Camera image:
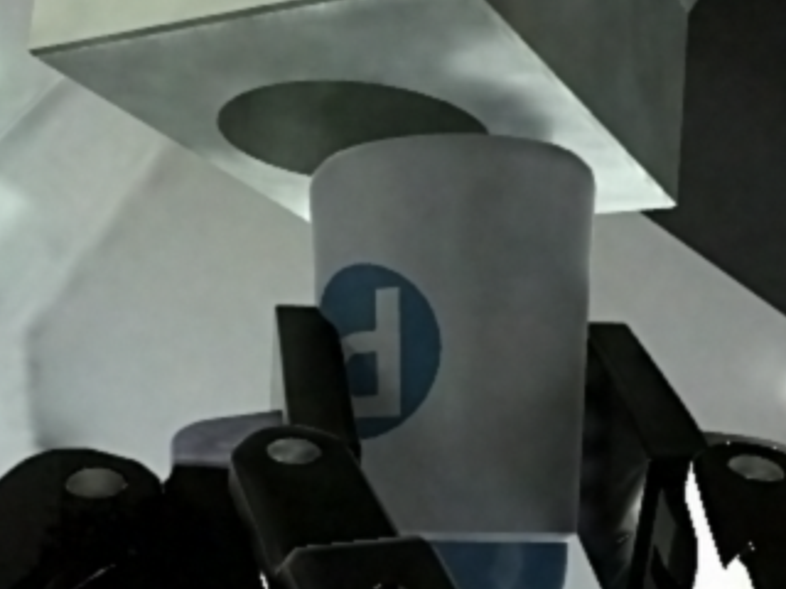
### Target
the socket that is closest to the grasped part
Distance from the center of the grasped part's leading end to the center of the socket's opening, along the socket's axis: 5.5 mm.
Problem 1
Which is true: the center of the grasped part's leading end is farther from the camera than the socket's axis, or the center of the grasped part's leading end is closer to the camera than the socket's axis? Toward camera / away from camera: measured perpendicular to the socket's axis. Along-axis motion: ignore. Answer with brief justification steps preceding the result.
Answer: Leading end at (450, 166), socket at (353, 136)
Gap along the axis ≈ 5.5 mm
Pushed straight in, it lands at (454, 124)
Its miss has a component of 20.7 px closer to the camera
Scale that way ≈ 2.93 px/mm
Offset = 20.7 / 2.93 = 7.1 mm
Final answer: Closer

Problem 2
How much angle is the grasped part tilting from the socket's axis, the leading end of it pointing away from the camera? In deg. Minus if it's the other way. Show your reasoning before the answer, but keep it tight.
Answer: If it were straight, the grasped part would be seen about 70° from end-on
It's seen about 75° from end-on
Its rear end leans 75 - 70 = 5° farther from the camera, so its leading end points closer to the camera
Final answer: -5

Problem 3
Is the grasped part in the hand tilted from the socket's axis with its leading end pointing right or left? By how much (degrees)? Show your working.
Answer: Leading end at (450, 166)
30 mm back along its center line: (449, 408)
If it were straight, that would be at (429, 404)
The difference has a component of 21.9 px right
At about 8.35 px/mm, that's 21.9 / 8.35 = 2.6 mm
Its rear end leans asin(2.6 / 30) = 5° that way, so its leading end points left
Final answer: Left, 5°

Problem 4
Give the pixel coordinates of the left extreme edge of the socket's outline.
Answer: (217, 125)

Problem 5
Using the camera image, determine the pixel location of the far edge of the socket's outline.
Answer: (353, 182)

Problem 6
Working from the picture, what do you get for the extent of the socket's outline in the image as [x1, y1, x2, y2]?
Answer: [218, 80, 491, 183]

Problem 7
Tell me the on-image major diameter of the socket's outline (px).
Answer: 276 px

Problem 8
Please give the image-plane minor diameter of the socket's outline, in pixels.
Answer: 101 px

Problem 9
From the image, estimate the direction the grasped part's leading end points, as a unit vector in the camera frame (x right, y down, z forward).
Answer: [0.01, -1.00, 0.09]

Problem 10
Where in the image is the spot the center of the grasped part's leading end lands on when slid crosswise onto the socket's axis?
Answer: (349, 177)
